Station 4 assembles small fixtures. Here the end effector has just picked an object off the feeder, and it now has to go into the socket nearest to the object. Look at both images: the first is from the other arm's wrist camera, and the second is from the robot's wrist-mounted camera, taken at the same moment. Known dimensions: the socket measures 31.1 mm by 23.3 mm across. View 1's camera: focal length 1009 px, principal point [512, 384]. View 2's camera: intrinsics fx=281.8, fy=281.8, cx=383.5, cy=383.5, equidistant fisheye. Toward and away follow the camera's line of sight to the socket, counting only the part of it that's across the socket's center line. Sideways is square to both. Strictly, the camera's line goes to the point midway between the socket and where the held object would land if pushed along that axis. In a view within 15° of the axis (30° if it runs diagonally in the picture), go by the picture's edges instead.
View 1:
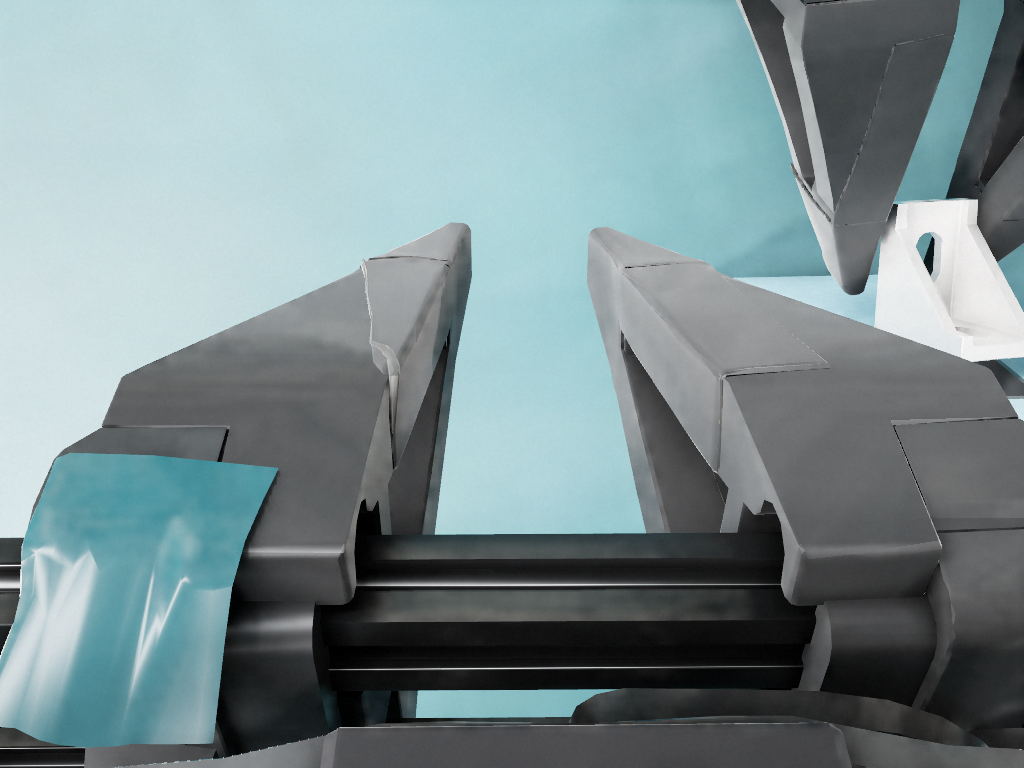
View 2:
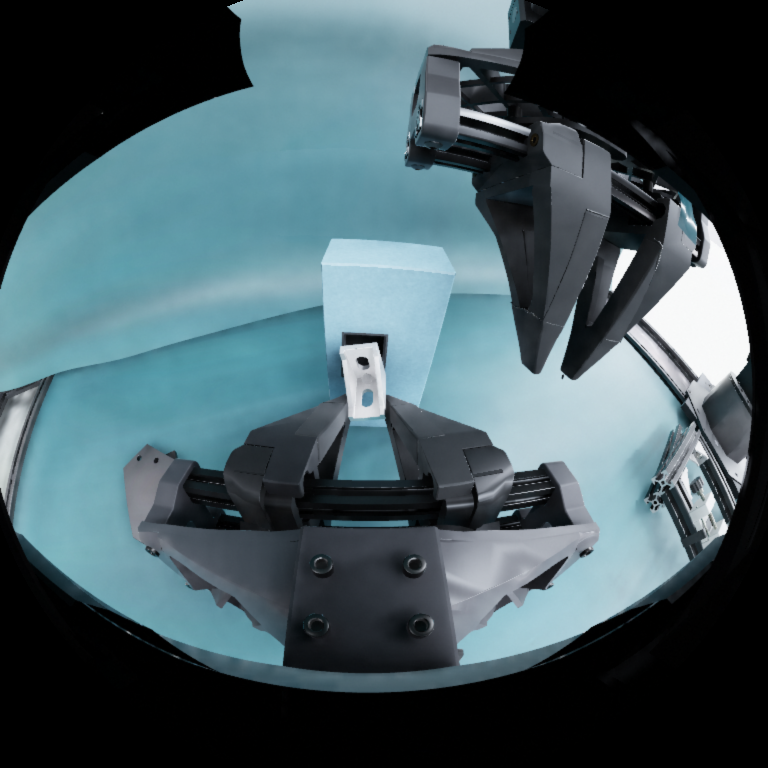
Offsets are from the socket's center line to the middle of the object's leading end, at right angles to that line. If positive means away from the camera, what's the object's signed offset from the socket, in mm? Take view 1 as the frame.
-2.4 mm

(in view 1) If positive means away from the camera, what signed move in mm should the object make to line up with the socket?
+2.4 mm

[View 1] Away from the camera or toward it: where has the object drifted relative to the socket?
Toward it

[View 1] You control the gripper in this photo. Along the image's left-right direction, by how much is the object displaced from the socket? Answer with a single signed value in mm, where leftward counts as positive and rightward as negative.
-1.1 mm

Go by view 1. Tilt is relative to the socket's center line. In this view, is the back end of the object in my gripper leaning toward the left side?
Yes

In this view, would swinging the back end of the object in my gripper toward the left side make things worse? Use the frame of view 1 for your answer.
Yes

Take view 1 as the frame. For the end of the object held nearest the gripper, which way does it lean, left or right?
left

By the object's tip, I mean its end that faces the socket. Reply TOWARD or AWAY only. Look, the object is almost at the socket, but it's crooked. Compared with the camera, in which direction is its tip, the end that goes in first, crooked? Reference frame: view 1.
TOWARD

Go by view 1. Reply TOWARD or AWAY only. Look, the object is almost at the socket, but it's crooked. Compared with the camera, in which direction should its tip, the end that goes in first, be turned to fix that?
AWAY
